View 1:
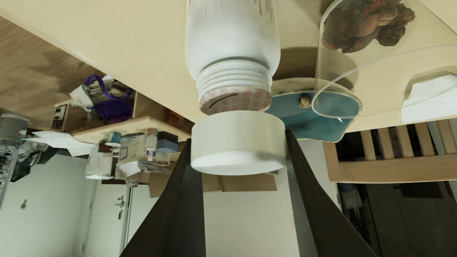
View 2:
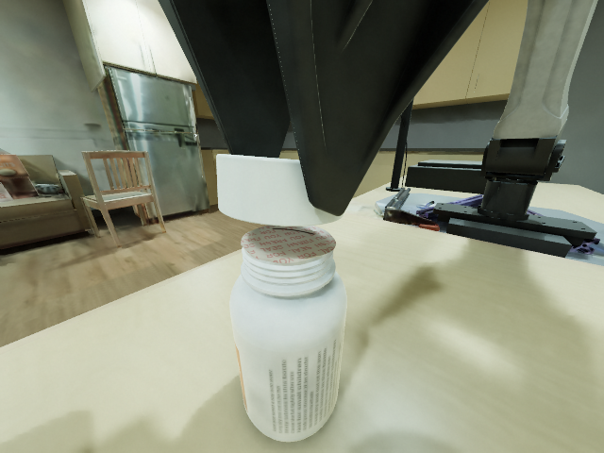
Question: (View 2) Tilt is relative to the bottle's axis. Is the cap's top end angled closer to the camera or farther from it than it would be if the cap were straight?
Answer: It's angled farther from the camera.
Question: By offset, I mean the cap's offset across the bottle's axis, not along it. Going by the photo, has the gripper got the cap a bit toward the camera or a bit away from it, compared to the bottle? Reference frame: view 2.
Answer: A bit toward the camera, 1.0 mm.
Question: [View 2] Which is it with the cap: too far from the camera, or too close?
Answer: Too close to the camera, 1.0 mm.
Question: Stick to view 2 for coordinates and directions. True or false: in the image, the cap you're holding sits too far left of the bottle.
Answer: True
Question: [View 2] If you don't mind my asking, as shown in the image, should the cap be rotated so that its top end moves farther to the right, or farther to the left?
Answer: Its top end should move 4° farther to the left.
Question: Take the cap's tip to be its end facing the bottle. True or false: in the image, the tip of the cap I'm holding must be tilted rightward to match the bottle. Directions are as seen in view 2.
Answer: True
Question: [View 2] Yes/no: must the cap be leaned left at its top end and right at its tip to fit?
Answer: yes
